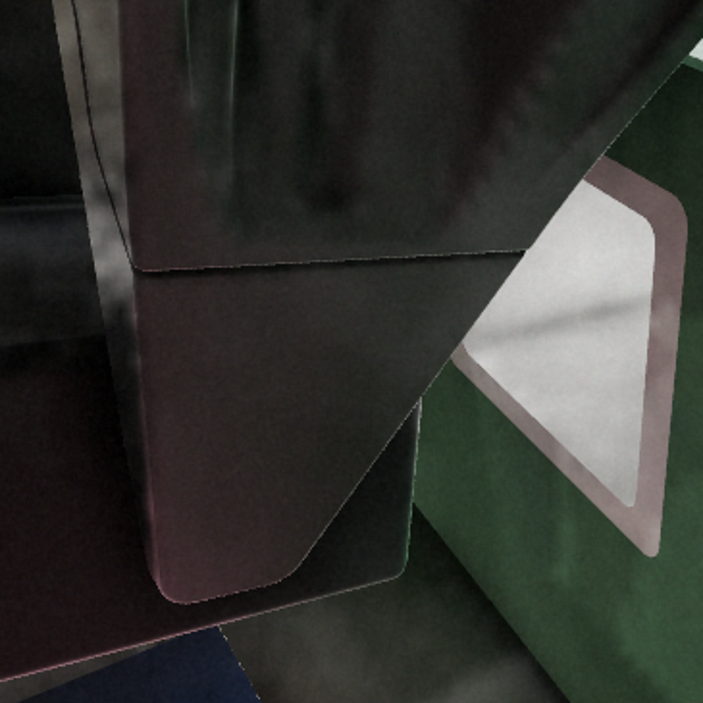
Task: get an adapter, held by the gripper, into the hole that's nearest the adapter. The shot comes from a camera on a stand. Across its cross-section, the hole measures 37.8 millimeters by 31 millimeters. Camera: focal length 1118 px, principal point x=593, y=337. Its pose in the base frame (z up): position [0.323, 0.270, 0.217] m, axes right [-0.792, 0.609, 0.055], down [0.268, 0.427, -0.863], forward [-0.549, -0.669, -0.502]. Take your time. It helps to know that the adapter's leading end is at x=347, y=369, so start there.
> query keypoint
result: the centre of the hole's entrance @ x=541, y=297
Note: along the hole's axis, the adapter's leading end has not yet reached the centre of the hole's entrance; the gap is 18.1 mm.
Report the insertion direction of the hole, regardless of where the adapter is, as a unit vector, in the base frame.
[-1.00, 0.09, 0.00]
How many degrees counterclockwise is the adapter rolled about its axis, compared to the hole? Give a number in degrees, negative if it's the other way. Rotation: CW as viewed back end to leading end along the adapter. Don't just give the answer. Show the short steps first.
Across its leading end, its midline runs from x=339, y=489 to x=355, y=236
Matched to the hole, that would run from x=338, y=487 to x=356, y=237
So it's rolled about 1° counterclockwise
Answer: 1
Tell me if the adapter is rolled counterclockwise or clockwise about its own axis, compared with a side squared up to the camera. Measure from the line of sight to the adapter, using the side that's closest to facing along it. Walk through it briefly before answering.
Across its leading end, its midline runs from x=339, y=489 to x=355, y=236
Square to the camera, that would run from x=367, y=508 to x=327, y=229
So it's rolled about 29° clockwise
Answer: clockwise
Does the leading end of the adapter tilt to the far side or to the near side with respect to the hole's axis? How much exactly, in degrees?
5° to the far side
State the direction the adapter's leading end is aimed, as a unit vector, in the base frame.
[-0.99, 0.07, -0.13]
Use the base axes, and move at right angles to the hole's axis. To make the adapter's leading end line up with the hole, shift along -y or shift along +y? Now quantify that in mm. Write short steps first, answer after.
Move toward the bottom of the picture ≈ -2.3 mm, along [0.05, 0.54, -0.84]
Move to the far side ≈ -12.9 mm, along [-0.07, -0.84, -0.54]
y: -2.3 × 0.54 + -12.9 × -0.84 = 9.6 mm
Answer: 9.6 mm +y
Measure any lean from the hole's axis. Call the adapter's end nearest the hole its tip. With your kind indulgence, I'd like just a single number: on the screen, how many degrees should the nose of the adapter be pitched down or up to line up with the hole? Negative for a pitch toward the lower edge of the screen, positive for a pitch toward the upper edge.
+6°
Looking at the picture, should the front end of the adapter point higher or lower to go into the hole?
higher
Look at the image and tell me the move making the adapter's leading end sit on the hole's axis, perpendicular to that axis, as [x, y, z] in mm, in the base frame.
[0.9, 9.6, 8.9]
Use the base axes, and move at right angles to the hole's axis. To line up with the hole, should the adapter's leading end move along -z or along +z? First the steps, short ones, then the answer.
Move toward the bottom of the picture ≈ -2.3 mm, along [0.05, 0.54, -0.84]
Move to the far side ≈ -12.9 mm, along [-0.07, -0.84, -0.54]
z: -2.3 × -0.84 + -12.9 × -0.54 = 8.9 mm
Answer: +z
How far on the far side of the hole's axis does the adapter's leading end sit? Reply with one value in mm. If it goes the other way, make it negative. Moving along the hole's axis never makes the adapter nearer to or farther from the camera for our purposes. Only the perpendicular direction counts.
12.9
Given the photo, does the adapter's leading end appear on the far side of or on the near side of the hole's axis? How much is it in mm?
12.9 mm to the far side
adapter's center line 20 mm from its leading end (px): x=152, y=397
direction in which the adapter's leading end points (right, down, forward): [0.82, -0.12, 0.56]
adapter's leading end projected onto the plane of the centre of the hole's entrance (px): x=497, y=330
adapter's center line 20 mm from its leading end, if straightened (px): x=153, y=418
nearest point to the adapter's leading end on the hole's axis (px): x=379, y=337
